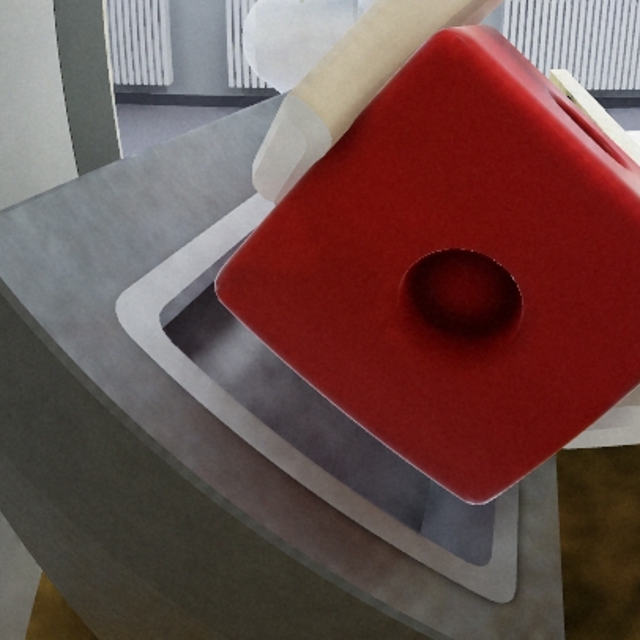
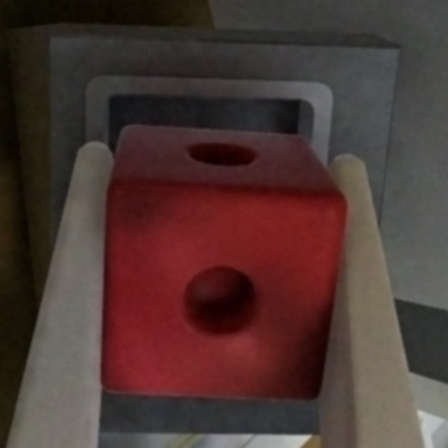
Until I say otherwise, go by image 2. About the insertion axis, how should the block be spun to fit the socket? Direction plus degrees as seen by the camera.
CCW 2°
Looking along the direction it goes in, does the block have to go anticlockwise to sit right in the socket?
Yes
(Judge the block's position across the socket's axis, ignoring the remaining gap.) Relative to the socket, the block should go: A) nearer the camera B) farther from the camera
A
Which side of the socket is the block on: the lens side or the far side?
the far side
